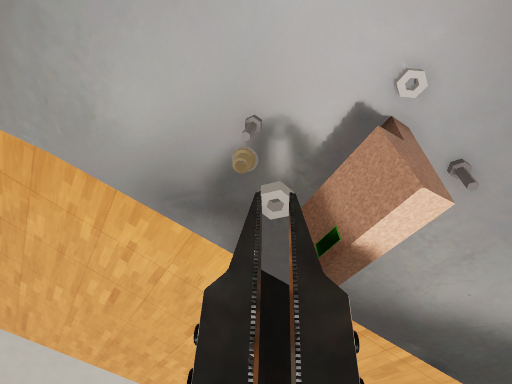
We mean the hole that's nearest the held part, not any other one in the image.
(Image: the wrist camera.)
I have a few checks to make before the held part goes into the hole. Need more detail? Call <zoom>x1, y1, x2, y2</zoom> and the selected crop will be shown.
<zoom>210, 120, 420, 330</zoom>
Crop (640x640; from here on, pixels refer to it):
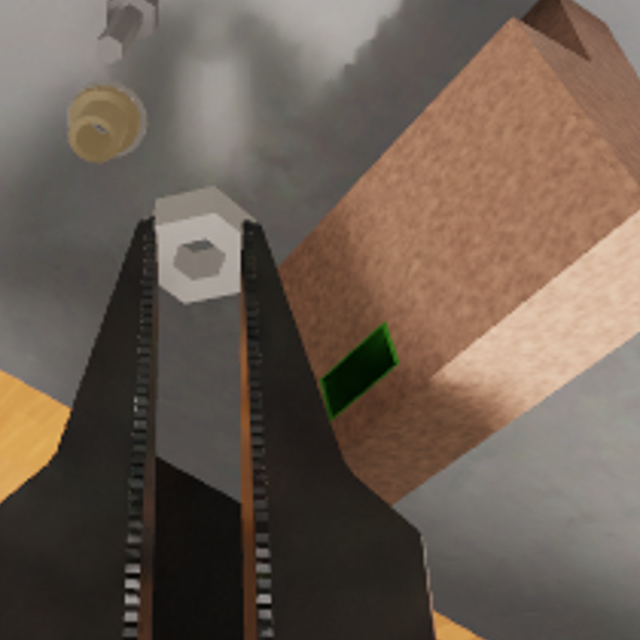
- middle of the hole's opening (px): (357, 372)
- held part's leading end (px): (240, 277)
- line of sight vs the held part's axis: 61°
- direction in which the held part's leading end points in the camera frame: [0.74, 0.57, 0.36]
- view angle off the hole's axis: 52°
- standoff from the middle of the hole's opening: 23 mm
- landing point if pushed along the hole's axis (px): (396, 335)
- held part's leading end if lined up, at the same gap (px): (203, 319)
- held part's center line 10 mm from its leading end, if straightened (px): (164, 249)

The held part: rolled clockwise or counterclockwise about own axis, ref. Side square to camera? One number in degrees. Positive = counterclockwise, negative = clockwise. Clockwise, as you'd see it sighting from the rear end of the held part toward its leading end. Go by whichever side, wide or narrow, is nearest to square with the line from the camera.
-29

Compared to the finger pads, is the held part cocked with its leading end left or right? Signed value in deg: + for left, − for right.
-46

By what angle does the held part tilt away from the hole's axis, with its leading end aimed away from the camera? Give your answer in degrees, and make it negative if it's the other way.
2

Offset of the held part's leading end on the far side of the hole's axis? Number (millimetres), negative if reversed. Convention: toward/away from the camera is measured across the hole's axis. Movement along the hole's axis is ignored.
-5

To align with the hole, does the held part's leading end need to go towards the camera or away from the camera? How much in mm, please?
away, 5 mm

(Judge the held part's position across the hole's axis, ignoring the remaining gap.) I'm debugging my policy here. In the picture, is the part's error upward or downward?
Upward

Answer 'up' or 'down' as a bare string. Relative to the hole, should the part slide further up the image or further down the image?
down

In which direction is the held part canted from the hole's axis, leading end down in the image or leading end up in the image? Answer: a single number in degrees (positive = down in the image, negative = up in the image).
15

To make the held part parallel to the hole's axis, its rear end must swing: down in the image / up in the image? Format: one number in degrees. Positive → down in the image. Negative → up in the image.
15
